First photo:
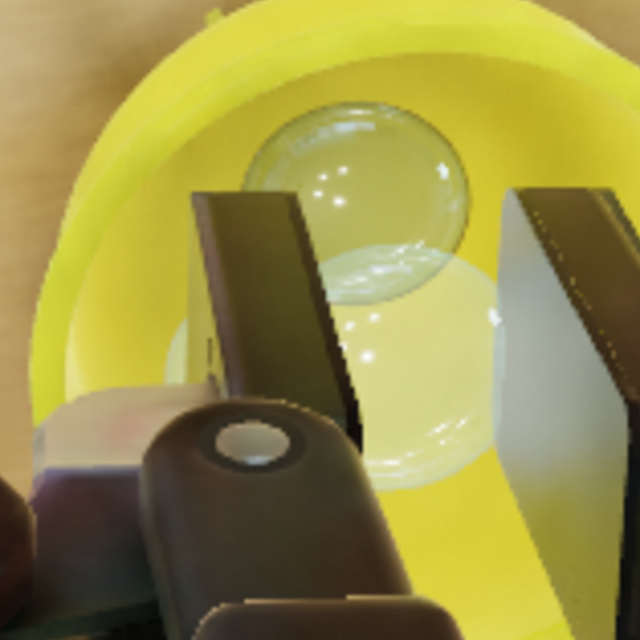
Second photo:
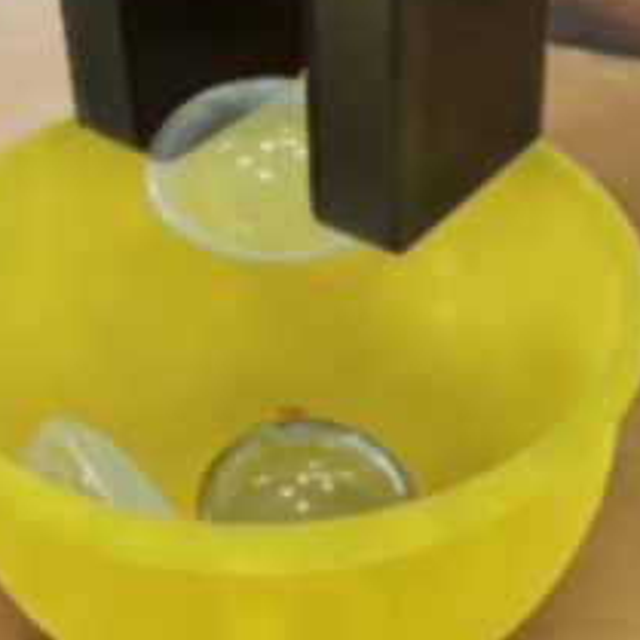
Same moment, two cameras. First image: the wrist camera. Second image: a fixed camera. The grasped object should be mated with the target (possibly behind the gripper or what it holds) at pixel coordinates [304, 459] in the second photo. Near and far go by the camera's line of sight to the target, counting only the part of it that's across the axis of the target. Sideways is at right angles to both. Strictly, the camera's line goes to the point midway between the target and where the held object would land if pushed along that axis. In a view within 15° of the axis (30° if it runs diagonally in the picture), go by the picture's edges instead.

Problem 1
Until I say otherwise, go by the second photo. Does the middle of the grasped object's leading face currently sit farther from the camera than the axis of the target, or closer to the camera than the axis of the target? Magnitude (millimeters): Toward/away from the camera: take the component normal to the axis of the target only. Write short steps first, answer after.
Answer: The second photo: leading end at (277, 199), target at (304, 459)
The first photo: leading end at (383, 352), target at (365, 234)
Let g be the gap along the axis, d the offset away from the second photo's camera, and s the offset to the right in the second photo
s ≈ -0.8 mm
In the second photo it looks 20.7 mm out along the axis: 0.72 g + 0.69 d = 20.7
In the first photo it looks 9.0 mm out along the axis: 0.45 g - 0.85 d - 0.29 s = 9.0
Solving: g = 25.6 mm, d = 3.3 mm
Answer: Farther, 3.3 mm
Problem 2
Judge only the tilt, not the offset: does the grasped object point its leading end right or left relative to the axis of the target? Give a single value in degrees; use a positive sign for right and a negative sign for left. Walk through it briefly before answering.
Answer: Leading end at (277, 199)
10 mm back along its center line: (270, 88)
If it were straight, that would be at (270, 88)
The difference has a component of 0.4 px right
At about 13.46 px/mm, that's 0.4 / 13.46 = 0.0 mm
Its rear end leans asin(0.0 / 10) = 0° that way
Answer: 0
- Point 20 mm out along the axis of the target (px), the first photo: (404, 341)
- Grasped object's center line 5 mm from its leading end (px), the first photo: (394, 384)
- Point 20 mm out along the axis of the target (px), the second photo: (292, 279)
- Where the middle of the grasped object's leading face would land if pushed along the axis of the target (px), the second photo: (294, 435)
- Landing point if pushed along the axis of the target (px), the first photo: (335, 214)
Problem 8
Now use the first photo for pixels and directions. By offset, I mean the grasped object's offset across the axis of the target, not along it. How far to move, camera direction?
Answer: 2.8 mm away from the camera.
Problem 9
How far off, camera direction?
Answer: 2.8 mm too close to the camera.
